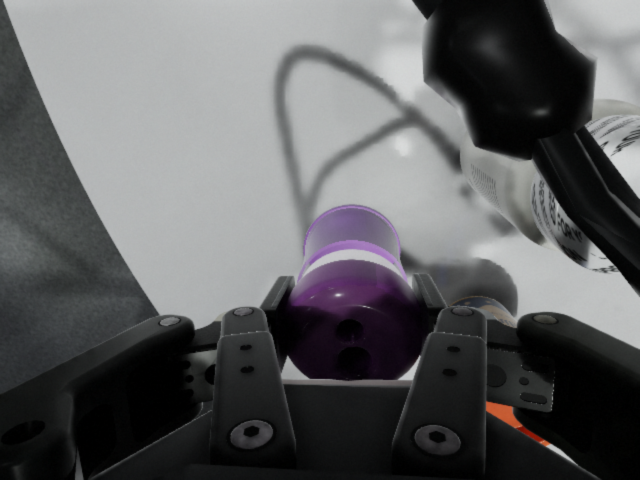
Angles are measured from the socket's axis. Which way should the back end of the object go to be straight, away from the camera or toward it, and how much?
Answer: Toward the camera, 6 degrees.
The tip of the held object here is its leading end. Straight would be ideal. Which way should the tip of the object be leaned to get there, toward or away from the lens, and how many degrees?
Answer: Away from the lens, 6°
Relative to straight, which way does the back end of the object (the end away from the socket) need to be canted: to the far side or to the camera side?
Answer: Camera side
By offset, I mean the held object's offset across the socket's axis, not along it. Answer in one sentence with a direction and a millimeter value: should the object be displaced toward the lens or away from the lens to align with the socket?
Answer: It should be displaced 3 mm away from the lens.
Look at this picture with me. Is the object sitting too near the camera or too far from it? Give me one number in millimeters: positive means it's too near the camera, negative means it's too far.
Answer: +3 mm
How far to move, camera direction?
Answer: 3 mm away from the camera.
